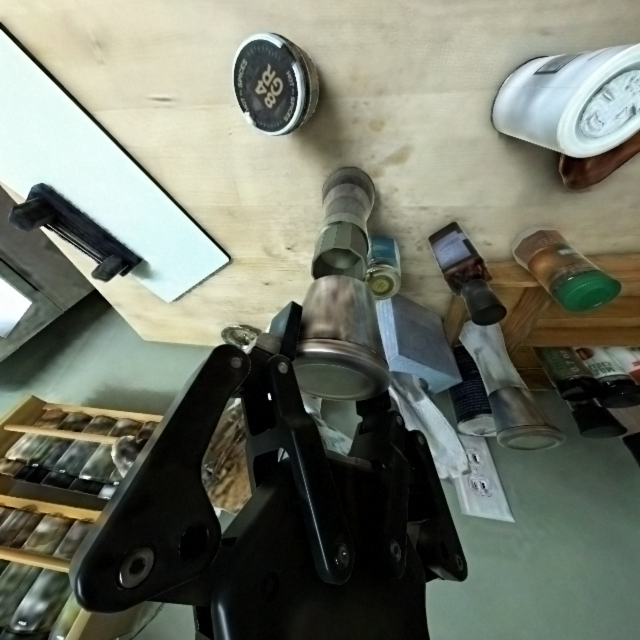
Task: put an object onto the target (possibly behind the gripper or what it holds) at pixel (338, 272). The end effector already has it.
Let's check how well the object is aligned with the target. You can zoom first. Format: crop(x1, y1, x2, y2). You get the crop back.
crop(240, 190, 470, 420)
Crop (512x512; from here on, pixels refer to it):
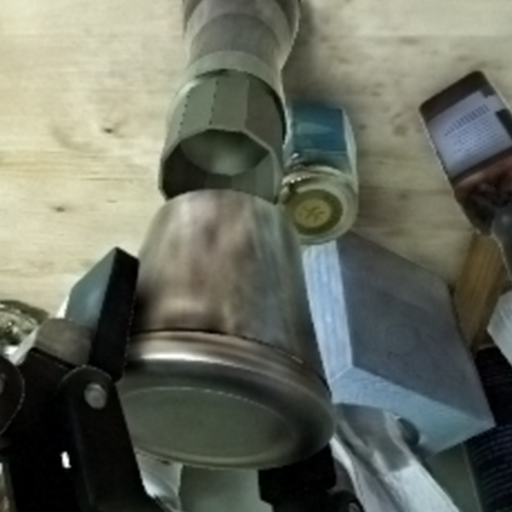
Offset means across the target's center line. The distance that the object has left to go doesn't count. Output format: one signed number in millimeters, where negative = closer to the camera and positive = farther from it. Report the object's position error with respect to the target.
7
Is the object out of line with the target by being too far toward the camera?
No
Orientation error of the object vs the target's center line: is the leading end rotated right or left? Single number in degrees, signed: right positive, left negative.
+0.7
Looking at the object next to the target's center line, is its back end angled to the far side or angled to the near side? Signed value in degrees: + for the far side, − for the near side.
+7.3
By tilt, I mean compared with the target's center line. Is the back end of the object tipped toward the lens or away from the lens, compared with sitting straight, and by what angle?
Away from the lens, 7.3°
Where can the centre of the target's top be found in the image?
(219, 182)
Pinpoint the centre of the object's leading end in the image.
(222, 245)
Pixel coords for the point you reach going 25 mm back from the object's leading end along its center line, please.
(214, 309)
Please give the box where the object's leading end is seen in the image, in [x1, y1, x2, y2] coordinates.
[147, 186, 300, 291]
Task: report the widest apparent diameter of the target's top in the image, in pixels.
124
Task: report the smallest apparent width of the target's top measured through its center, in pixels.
106
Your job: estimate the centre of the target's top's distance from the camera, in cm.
17.7 cm
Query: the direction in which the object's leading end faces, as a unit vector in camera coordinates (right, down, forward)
[0.14, -0.79, 0.59]
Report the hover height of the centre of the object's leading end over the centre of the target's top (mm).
24
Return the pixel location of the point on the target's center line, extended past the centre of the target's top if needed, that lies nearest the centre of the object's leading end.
(214, 227)
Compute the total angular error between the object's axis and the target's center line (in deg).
7.4
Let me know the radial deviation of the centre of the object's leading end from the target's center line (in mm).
8
